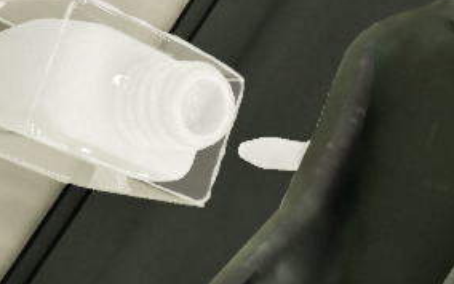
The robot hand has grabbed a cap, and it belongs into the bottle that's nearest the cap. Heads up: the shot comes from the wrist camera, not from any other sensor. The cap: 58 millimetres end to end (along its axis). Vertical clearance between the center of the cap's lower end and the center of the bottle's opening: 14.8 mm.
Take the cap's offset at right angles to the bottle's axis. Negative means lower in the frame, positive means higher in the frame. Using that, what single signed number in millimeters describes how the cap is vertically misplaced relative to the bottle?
-5 mm
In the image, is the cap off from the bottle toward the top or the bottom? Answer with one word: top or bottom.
bottom
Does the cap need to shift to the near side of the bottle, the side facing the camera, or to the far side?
far
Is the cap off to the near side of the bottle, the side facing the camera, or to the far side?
near
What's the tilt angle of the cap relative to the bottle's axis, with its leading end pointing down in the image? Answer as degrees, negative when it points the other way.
-1
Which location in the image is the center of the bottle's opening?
[204, 107]
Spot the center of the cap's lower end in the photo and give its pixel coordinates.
[246, 150]
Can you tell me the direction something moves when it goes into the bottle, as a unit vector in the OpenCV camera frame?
[-0.73, 0.04, 0.69]
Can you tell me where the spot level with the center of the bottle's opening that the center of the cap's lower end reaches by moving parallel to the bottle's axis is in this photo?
[171, 143]
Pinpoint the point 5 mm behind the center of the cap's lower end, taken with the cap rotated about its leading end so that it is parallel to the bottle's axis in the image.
[273, 152]
